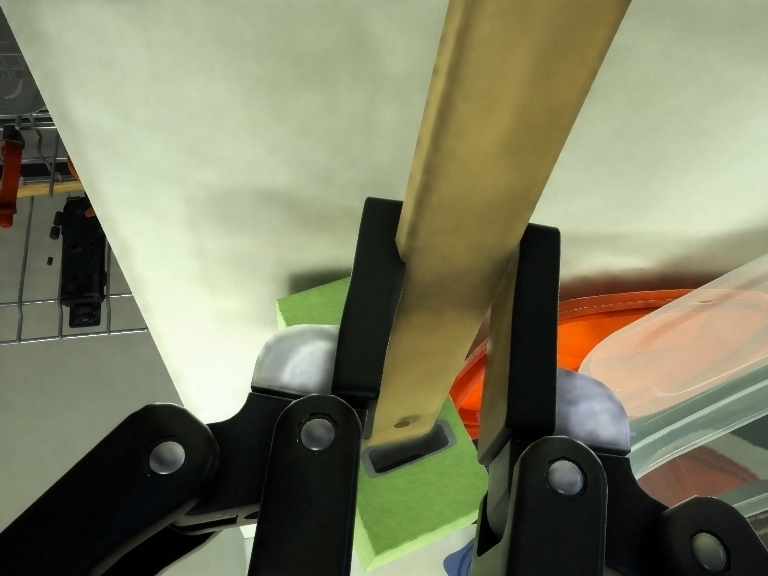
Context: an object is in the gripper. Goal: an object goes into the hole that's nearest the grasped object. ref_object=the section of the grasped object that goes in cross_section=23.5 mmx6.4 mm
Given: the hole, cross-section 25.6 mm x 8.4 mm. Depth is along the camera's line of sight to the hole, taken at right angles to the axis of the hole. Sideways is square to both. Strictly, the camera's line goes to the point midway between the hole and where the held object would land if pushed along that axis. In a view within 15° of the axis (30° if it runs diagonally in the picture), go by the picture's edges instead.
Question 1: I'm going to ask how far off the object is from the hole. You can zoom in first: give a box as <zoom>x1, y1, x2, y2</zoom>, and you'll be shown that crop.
<zoom>220, 250, 470, 500</zoom>
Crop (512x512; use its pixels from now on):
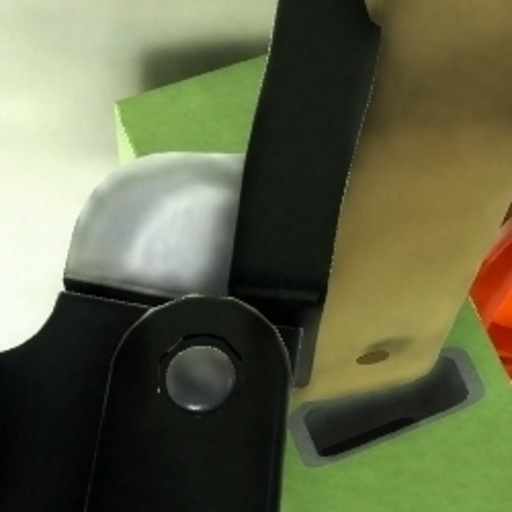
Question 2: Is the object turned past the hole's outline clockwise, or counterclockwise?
clockwise
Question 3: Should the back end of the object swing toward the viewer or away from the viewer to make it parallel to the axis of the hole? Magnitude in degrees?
toward, 1°
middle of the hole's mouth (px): (386,404)
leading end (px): (346,375)
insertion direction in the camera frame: [-0.10, 0.49, 0.87]
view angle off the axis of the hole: 18°
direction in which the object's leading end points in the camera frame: [-0.10, 0.51, 0.85]
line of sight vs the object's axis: 19°
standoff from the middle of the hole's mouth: 12.9 mm
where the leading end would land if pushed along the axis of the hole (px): (337,400)
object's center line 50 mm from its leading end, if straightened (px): (396,242)
